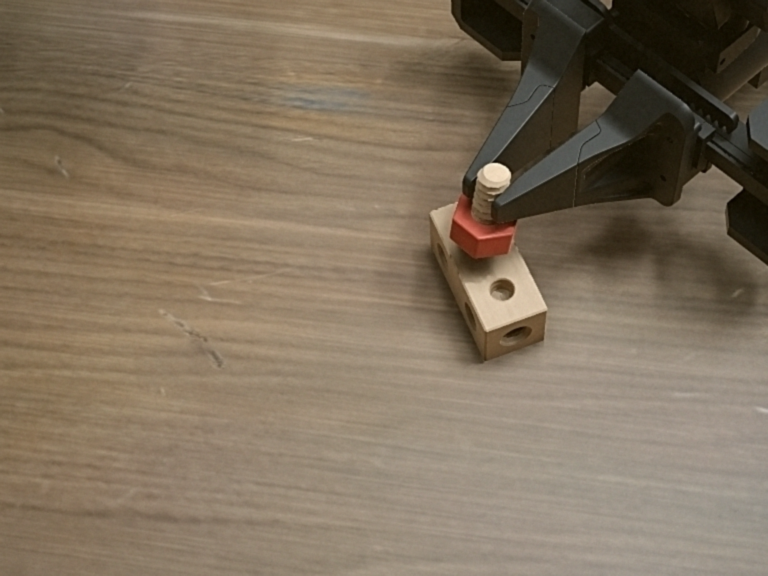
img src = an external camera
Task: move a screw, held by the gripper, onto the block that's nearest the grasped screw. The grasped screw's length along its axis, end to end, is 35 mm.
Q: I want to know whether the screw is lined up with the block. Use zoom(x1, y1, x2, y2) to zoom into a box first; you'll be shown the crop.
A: zoom(360, 130, 610, 380)
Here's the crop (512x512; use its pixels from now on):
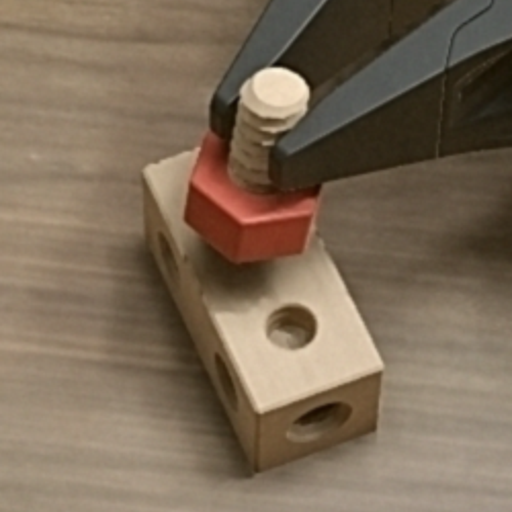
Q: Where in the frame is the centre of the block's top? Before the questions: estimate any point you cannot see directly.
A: x=260, y=264
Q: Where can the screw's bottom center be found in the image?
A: x=251, y=212
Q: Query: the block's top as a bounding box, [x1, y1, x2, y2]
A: [139, 122, 386, 413]
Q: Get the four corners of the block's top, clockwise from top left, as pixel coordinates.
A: x=139, y=165, x=264, y=122, x=386, y=366, x=256, y=413
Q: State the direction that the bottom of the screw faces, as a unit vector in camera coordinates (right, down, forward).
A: [-0.08, 0.62, 0.78]
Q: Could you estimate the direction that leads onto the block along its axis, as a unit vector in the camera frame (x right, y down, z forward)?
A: [0.05, 0.49, 0.87]
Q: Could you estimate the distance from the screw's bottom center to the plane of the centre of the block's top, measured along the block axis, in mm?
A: 12.8
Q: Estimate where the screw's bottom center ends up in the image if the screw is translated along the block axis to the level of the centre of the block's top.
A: x=250, y=247
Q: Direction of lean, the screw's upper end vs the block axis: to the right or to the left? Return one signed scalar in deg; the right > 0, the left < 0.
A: 7
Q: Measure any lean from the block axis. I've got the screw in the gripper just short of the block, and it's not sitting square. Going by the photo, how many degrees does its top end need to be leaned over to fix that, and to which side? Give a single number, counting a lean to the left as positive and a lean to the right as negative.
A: 7°
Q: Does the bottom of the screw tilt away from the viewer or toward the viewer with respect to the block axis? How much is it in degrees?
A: 10 deg toward
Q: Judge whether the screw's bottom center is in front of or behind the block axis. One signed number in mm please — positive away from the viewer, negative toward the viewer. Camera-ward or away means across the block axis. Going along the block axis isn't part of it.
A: 3.8
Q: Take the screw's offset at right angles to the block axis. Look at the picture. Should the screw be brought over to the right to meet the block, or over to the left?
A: right
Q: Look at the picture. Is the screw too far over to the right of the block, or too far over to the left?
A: left
